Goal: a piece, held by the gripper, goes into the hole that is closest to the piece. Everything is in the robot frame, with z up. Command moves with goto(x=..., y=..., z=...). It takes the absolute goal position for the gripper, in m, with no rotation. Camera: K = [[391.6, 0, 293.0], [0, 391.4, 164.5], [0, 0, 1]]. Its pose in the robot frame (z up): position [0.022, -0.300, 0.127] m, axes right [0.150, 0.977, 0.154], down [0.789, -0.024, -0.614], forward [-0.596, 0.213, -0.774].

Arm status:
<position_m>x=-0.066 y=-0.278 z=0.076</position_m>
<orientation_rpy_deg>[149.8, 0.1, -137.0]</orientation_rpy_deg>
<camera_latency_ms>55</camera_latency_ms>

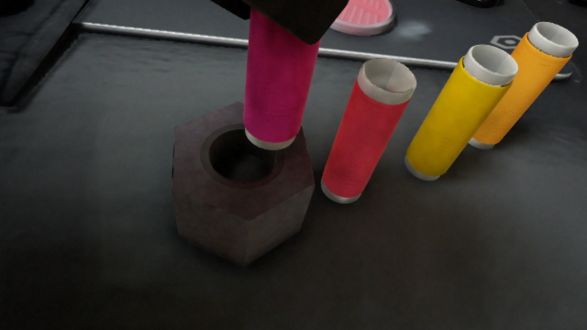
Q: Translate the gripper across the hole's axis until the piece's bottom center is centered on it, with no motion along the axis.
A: goto(x=-0.057, y=-0.288, z=0.076)

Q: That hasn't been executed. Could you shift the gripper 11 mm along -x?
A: goto(x=-0.077, y=-0.278, z=0.076)
